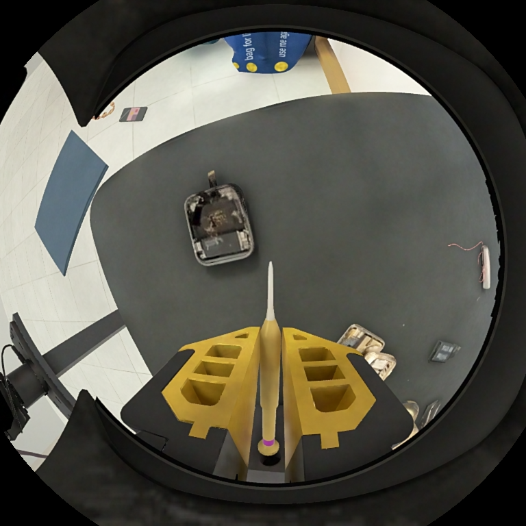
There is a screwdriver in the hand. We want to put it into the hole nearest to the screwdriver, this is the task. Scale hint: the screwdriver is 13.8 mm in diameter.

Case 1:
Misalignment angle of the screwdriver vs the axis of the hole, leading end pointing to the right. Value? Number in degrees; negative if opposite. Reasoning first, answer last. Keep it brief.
Leading end at (268, 448)
50 mm back along its center line: (269, 403)
If it were straight, that would be at (254, 404)
The difference has a component of 14.6 px to the right
At about 1.85 px/mm, that's 14.6 / 1.85 = 7.9 mm
Its back end leans asin(7.9 / 50) = 9° that way, so its leading end points to the left
Final answer: -9
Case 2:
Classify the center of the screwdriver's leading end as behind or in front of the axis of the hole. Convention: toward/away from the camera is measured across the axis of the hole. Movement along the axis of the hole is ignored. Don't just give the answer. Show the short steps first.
Leading end at (268, 448), hole at (270, 457)
Gap along the axis ≈ 7.4 mm
Pushed straight in, it lands at (269, 452)
Its miss has a component of 4.2 px away from the viewer
Scale that way ≈ 1.11 px/mm
Offset = 4.2 / 1.11 = 3.8 mm
Final answer: behind
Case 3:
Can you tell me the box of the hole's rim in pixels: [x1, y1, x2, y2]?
[259, 448, 281, 466]
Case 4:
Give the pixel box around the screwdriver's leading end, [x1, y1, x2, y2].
[258, 440, 278, 456]
